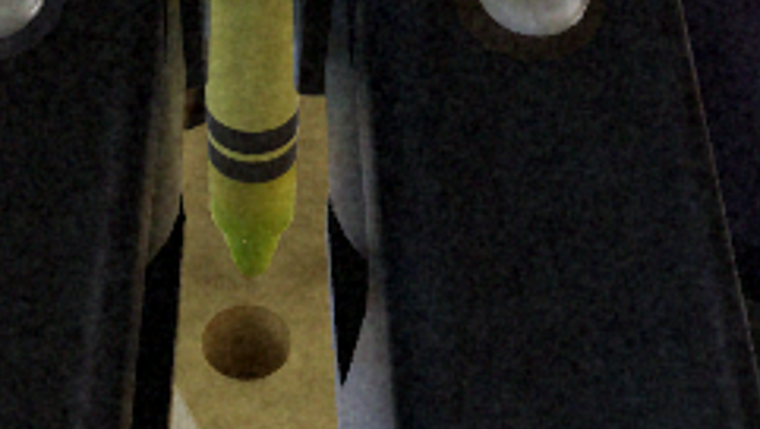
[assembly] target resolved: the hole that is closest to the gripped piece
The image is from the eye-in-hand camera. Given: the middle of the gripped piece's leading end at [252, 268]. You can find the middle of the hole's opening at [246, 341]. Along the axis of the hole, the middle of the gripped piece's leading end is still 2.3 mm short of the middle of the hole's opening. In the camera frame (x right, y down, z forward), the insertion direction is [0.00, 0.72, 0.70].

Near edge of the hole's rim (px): [246, 380]
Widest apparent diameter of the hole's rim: 91 px
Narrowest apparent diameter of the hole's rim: 76 px
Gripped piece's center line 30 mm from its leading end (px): [253, 48]
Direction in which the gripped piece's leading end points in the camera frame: [0.00, 0.71, 0.70]
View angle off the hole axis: 34.8 deg
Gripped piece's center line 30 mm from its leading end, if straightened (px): [253, 45]
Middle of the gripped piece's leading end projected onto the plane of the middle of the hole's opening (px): [252, 283]
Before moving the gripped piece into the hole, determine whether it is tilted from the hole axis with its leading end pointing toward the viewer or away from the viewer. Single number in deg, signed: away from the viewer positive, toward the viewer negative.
0.5
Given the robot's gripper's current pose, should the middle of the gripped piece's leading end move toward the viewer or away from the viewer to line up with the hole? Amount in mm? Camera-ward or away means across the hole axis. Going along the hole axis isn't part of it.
Toward, 7 mm
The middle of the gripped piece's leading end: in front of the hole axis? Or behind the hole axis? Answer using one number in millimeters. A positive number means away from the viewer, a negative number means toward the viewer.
7
